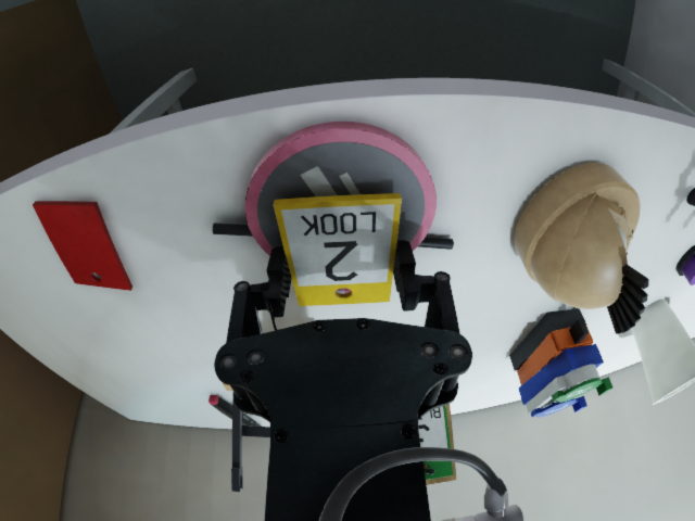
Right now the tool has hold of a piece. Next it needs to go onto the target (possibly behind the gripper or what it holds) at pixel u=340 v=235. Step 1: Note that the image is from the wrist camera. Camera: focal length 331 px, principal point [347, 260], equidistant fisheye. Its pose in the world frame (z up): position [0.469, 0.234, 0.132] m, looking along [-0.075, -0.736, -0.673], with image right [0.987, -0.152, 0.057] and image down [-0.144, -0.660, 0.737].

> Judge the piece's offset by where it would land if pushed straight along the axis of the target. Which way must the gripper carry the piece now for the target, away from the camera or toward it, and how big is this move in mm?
Toward the camera, 6.1 mm.
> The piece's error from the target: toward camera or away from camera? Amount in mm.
Away from camera, 6.1 mm.
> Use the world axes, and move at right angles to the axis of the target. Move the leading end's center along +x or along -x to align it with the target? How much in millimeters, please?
1.1 mm +x
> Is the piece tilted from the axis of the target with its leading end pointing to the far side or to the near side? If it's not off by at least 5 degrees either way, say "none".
none
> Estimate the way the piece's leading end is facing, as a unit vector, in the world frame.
[0.02, 0.02, -1.00]
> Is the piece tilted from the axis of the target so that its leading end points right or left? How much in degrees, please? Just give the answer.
1 degree right
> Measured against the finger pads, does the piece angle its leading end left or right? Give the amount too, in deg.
Hard to tell from this view: probably between 21 degrees left and 11 degrees right. A closer look or another angle would help.
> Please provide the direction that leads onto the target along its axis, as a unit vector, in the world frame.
[0.00, 0.00, -1.00]
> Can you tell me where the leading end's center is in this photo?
[341, 255]
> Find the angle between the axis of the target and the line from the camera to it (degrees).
43
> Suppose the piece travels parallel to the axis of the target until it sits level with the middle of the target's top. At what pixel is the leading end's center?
[340, 244]
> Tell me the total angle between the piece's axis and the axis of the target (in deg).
2
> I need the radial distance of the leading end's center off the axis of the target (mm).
6.1
